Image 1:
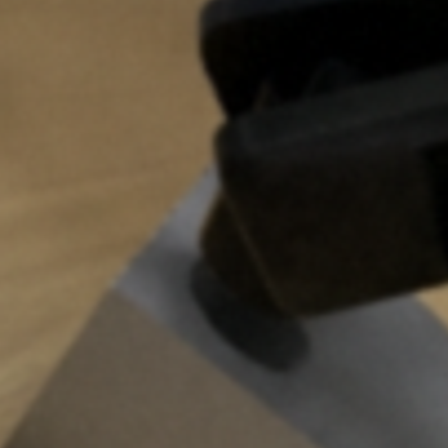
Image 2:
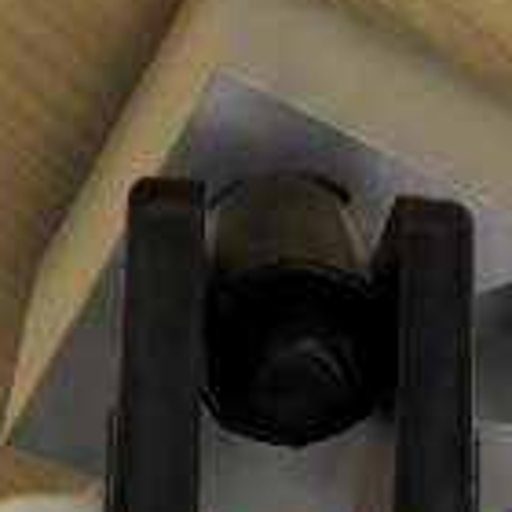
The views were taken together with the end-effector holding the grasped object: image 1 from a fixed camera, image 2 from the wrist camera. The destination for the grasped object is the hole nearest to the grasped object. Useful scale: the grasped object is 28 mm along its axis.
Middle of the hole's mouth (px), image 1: (253, 316)
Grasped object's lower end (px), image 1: (257, 273)
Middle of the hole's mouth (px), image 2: (283, 247)
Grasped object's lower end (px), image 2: (278, 249)
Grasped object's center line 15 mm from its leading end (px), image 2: (287, 317)
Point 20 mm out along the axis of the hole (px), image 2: (292, 353)
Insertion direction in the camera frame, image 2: [-0.06, -0.48, 0.88]
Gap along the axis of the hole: 0.0073 m
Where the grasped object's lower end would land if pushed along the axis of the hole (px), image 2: (276, 214)
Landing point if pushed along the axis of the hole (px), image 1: (229, 309)
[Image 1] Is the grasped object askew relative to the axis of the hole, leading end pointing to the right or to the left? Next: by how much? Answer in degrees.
5° right
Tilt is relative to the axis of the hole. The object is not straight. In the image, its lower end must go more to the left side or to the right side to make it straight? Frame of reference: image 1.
left
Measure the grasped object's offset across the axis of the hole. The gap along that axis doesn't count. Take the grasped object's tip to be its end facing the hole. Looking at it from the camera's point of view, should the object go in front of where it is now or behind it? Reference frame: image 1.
behind
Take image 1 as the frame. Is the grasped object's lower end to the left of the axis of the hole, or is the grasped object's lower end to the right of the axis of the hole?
Left
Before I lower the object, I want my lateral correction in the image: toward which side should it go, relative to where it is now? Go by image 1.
The right.
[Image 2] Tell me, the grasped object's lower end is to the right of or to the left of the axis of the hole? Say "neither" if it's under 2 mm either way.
neither
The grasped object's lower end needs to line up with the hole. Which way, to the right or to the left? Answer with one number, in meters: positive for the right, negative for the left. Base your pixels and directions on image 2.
0.0005
